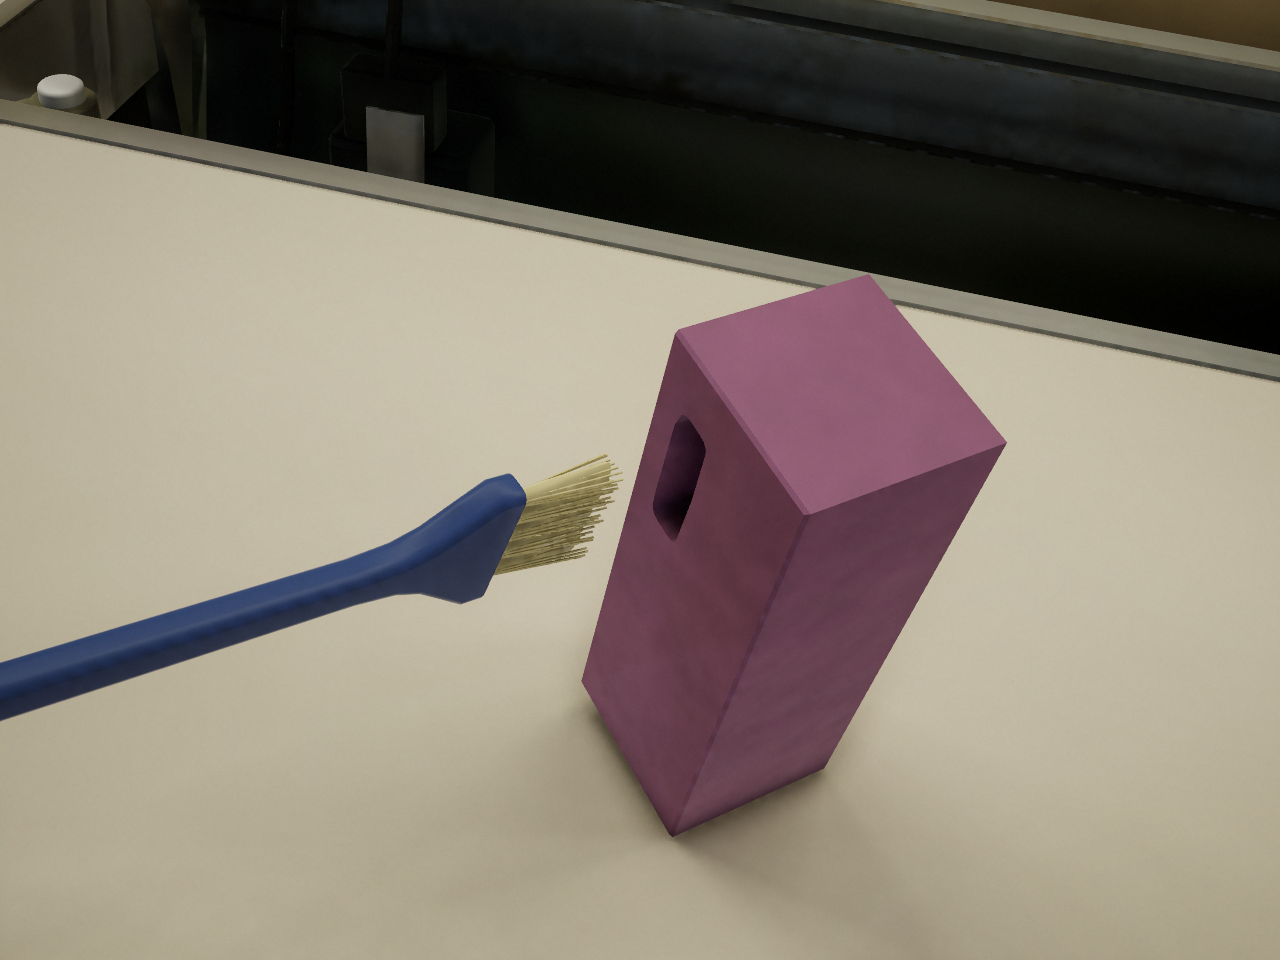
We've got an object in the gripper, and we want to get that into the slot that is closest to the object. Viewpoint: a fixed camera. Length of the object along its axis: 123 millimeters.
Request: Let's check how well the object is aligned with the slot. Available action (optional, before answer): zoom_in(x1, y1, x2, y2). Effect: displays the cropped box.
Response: zoom_in(220, 160, 1010, 950)
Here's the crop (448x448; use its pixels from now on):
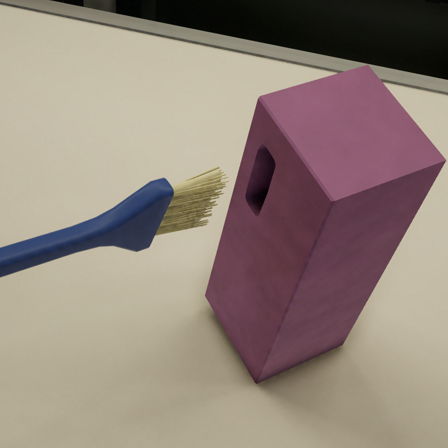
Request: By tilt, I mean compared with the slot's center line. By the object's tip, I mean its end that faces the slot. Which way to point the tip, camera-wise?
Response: Toward the camera.
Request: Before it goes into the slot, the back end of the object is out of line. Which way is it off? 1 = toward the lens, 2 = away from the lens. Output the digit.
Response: 1
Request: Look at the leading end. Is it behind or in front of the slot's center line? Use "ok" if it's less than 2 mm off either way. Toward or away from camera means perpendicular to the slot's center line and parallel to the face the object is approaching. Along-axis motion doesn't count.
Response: In front
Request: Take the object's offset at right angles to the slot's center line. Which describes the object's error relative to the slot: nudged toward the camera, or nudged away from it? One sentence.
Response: It's nudged toward the camera.
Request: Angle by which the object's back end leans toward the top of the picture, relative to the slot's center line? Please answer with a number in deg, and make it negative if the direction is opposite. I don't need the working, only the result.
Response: 1
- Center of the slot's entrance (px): x=259, y=181
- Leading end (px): x=213, y=195
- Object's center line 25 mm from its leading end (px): x=126, y=223
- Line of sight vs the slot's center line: 64°
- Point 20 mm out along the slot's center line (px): x=188, y=205
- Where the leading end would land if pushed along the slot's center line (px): x=264, y=178
